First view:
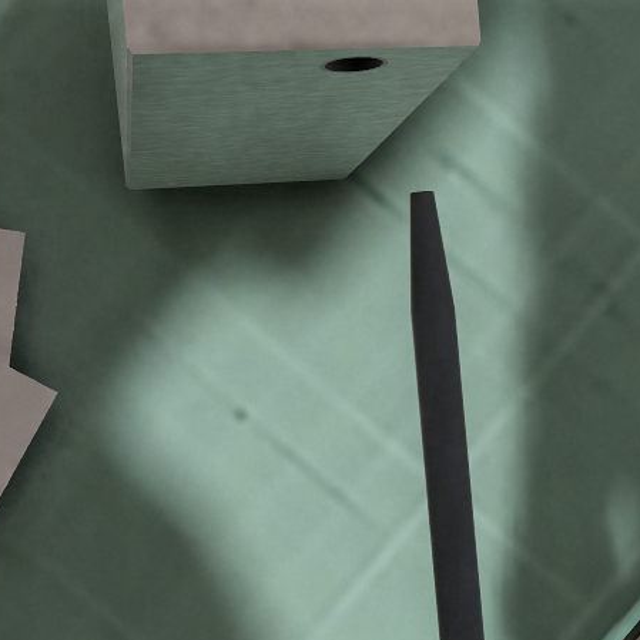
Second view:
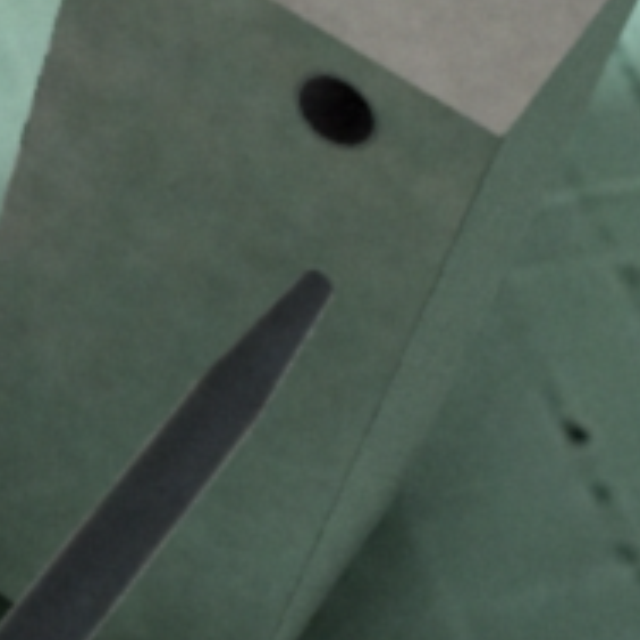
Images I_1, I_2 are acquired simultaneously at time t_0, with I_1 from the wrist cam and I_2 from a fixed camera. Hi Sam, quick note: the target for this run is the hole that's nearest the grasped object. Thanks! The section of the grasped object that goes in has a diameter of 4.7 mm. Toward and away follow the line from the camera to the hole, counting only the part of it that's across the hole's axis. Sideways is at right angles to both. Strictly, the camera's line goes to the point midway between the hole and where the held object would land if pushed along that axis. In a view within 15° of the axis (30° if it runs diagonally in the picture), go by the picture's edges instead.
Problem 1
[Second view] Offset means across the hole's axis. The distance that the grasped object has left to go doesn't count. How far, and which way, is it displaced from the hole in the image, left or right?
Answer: 6.5 mm right
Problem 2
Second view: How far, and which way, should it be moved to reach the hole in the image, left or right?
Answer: 6.5 mm left
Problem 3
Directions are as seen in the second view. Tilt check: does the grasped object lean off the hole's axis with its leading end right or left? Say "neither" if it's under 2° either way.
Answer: neither
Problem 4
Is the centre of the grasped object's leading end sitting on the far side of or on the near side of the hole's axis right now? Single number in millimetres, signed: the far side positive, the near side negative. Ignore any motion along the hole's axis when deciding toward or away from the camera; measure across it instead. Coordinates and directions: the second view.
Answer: 0.7
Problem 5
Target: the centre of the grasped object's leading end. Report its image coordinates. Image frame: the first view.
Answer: (421, 192)
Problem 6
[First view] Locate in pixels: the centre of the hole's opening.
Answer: (353, 64)
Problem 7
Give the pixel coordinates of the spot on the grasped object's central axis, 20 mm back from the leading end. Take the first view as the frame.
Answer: (439, 387)
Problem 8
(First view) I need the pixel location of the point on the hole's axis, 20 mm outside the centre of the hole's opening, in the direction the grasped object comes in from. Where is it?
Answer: (372, 267)
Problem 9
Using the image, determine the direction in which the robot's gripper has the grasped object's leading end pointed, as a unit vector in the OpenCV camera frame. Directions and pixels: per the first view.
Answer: [-0.09, -0.99, -0.07]
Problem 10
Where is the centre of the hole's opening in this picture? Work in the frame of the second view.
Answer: (336, 111)
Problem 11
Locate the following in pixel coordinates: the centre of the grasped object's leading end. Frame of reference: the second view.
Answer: (317, 285)
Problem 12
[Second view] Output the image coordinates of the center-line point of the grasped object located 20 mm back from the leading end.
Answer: (160, 485)
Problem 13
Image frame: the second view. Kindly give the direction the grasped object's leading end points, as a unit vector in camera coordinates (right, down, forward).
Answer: [0.39, -0.53, 0.75]
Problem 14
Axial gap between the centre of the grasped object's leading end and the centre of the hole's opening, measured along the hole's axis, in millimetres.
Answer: 12.6 mm
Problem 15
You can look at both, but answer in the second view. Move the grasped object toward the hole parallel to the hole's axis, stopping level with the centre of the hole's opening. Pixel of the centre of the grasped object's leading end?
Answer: (404, 175)
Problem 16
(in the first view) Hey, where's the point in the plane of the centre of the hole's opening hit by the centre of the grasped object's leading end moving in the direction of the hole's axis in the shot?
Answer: (410, 67)
